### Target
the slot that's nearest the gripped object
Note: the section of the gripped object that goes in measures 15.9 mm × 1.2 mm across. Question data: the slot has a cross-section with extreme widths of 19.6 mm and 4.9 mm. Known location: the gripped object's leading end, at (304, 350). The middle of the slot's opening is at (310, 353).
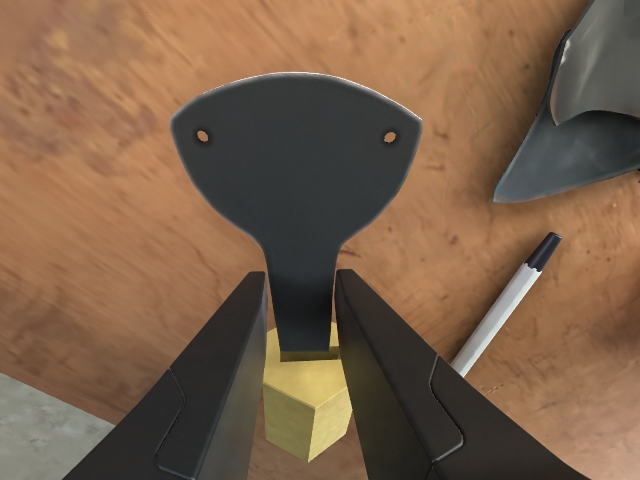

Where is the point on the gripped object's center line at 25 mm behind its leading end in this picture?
(301, 283)
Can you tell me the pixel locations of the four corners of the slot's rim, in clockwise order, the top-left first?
(280, 348), (340, 346), (342, 359), (280, 362)
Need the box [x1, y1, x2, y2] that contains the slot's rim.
[280, 346, 342, 362]
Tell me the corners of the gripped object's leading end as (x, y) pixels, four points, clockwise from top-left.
(280, 348), (329, 348), (329, 351), (280, 351)
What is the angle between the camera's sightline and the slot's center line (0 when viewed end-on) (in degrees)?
33°
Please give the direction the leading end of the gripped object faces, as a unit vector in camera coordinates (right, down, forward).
[0.01, 0.85, 0.53]
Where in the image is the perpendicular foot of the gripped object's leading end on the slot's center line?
(312, 336)
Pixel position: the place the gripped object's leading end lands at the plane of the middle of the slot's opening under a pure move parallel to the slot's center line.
(303, 367)
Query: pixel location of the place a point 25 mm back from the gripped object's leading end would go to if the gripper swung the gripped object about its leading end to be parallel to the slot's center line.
(309, 292)
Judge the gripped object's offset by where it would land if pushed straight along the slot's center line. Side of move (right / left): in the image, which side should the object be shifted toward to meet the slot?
Right
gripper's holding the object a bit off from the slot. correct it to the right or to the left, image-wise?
to the right
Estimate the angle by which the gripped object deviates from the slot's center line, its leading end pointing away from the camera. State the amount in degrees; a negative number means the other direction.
-7
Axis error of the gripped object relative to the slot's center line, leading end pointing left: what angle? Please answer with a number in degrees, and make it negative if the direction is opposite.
-5
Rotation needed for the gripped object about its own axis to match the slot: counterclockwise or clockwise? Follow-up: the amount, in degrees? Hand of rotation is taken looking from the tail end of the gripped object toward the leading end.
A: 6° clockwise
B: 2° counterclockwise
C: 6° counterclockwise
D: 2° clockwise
C
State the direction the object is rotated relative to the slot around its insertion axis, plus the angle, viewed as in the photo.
clockwise, 6°
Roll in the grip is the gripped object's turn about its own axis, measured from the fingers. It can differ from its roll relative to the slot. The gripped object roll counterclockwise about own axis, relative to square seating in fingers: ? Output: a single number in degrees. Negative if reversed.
-6
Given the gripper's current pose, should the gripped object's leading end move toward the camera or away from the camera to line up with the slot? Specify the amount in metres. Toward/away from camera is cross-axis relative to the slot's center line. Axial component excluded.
away, 0.005 m
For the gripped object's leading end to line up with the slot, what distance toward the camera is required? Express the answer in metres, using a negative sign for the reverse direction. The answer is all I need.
-0.005
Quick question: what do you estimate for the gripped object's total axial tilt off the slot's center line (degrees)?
9°
